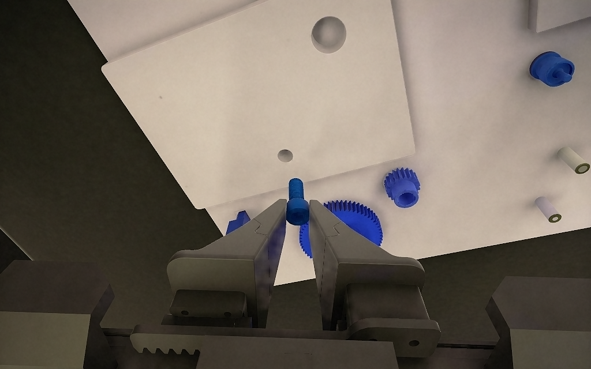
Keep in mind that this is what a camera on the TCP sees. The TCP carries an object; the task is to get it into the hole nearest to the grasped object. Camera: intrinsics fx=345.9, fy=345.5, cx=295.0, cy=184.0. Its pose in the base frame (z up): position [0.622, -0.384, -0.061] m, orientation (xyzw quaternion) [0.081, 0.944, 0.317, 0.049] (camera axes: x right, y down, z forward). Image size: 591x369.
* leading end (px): (295, 183)
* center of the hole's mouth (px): (285, 156)
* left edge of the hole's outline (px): (277, 155)
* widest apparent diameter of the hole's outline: 15 px
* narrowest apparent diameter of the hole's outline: 13 px
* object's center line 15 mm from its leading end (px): (296, 200)
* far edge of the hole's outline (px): (284, 162)
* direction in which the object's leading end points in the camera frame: [-0.03, -0.61, 0.79]
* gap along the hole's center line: 21.2 mm
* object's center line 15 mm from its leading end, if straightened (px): (294, 200)
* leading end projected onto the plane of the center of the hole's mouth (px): (297, 163)
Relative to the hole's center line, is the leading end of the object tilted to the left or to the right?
left
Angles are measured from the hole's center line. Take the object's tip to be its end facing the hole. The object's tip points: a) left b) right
a
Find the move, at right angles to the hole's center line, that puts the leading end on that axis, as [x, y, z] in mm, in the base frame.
[6.4, -6.0, 0.0]
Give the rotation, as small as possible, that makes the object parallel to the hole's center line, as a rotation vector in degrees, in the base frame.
[1, 4, 0]
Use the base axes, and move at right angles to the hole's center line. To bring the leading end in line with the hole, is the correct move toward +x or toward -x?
+x
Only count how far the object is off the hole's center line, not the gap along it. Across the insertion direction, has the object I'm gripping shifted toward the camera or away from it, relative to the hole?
It has shifted away from the camera.
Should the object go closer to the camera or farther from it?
Closer
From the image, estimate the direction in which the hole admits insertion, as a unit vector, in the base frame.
[0.00, 0.00, -1.00]
